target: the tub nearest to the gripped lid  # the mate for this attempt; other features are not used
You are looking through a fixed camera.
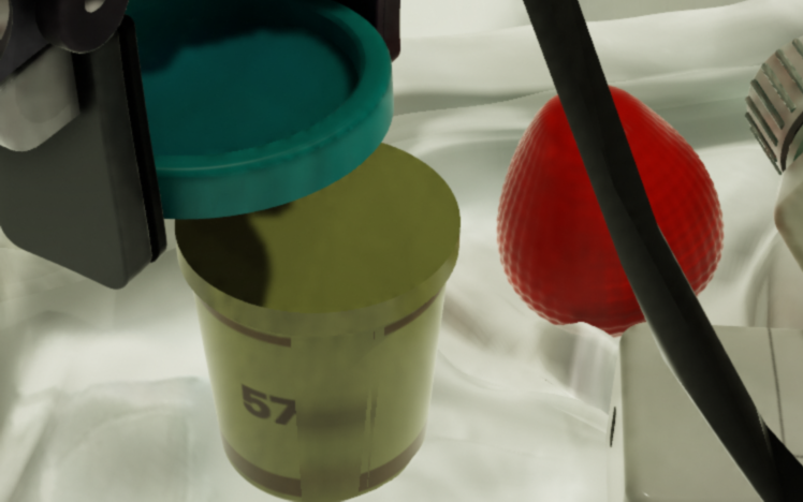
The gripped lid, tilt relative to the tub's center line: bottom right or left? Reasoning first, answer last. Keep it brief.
Bottom at (215, 112)
10 mm back along its center line: (206, 51)
If it were straight, that would be at (210, 52)
The difference has a component of 4.3 px left
At about 7.44 px/mm, that's 4.3 / 7.44 = 0.6 mm
Its upper end leans asin(0.6 / 10) = 3° that way, so its bottom points right
Final answer: Right

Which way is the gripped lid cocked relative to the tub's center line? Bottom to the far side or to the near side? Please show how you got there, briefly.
If it were straight, the gripped lid would be seen about 55° from end-on
It's seen about 57° from end-on
Its upper end leans 57 - 55 = 2° to the far side, so its bottom points to the near side
Final answer: Near side

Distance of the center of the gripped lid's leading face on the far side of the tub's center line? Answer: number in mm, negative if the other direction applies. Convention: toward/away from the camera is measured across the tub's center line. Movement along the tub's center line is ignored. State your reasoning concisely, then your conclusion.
Bottom at (215, 112), tub at (319, 215)
Gap along the axis ≈ 30.9 mm
Pushed straight on, it lands at (227, 275)
Its miss has a component of 54.5 px to the near side
Scale that way ≈ 4.06 px/mm
Offset = 54.5 / 4.06 = 13.4 mm
Final answer: -13.4

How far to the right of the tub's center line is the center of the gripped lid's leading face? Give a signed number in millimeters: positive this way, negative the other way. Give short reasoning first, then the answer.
Bottom at (215, 112), tub at (319, 215)
Gap along the axis ≈ 30.9 mm
Pushed straight on, it lands at (227, 275)
Its miss has a component of 94.9 px left
Scale that way ≈ 6.4 px/mm
Offset = 94.9 / 6.4 = 14.8 mm
Final answer: -14.8
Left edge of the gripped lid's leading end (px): (30, 128)
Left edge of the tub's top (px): (173, 223)
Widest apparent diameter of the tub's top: 282 px
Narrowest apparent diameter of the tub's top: 175 px
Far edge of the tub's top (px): (312, 132)
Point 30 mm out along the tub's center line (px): (316, 62)
